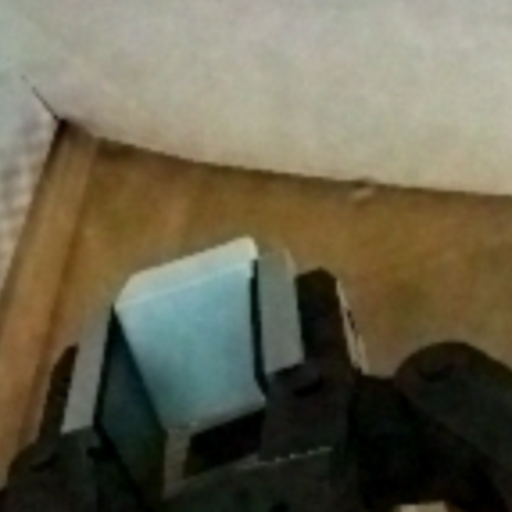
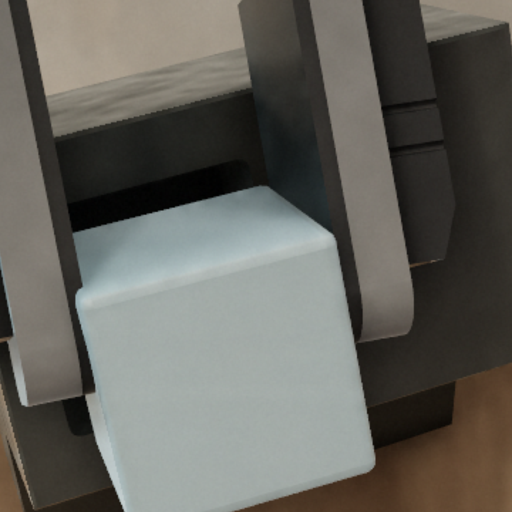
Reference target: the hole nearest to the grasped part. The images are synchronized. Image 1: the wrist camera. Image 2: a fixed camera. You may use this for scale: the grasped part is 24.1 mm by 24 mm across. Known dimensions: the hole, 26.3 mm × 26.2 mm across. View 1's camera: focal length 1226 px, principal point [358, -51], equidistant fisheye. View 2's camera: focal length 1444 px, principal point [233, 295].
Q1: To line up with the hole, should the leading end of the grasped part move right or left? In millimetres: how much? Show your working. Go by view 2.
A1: Leading end at [182, 316], hole at [158, 299]
Gap along the axis ≈ 8.0 mm
Pushed straight in, it lands at [164, 296]
Its miss has a component of 5.5 px right
Scale that way ≈ 8.8 px/mm
Offset = 5.5 / 8.8 = 0.6 mm
Final answer: Left, 0.6 mm
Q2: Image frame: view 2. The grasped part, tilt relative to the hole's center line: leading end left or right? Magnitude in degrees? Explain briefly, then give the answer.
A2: Leading end at [182, 316]
20 mm back along its center line: [225, 375]
If it were straight, that would be at [235, 377]
The difference has a component of 10.4 px left
At about 10.37 px/mm, that's 10.4 / 10.37 = 1.0 mm
Its back end leans asin(1.0 / 20) = 3° that way, so its leading end points right
Final answer: Right, 3 degrees
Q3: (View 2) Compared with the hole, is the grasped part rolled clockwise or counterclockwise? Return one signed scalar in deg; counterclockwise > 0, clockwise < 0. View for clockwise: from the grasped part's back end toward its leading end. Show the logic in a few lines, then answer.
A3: Across its leading end, its midline runs from [72, 345] to [289, 288]
Matched to the hole, that would run from [72, 346] to [289, 287]
So it's rolled about 0°
Final answer: 0
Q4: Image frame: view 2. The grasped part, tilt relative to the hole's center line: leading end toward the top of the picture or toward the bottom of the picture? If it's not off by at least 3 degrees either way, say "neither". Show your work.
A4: Leading end at [182, 316]
20 mm back along its center line: [225, 375]
If it were straight, that would be at [235, 377]
The difference has a component of 3.1 px toward the top of the picture
At about 10.14 px/mm, that's 3.1 / 10.14 = 0.3 mm
Its back end leans asin(0.3 / 20) = 1° that way, so its leading end points toward the bottom of the picture
Final answer: neither
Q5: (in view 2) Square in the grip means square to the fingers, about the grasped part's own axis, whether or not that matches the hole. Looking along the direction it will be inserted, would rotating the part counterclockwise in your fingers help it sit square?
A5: No
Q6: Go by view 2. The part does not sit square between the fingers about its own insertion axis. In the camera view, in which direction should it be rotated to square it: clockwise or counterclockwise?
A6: Clockwise
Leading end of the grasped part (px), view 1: [232, 393]
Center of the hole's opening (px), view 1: [253, 431]
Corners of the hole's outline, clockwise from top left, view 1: [190, 435], [319, 386], [324, 427], [179, 481]
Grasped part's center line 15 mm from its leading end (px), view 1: [202, 316]
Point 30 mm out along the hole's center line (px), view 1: [187, 278]
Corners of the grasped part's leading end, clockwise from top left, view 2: [45, 236], [268, 180], [309, 390], [97, 449]
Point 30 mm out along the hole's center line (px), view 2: [235, 388]
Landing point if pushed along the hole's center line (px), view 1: [249, 433]
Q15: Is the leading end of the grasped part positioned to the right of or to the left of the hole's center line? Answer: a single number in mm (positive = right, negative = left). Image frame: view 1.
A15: -0.7
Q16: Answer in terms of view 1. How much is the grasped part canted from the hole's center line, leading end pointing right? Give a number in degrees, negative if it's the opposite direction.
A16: -2
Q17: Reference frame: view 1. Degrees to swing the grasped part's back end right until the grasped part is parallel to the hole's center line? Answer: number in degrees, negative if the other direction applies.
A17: -2
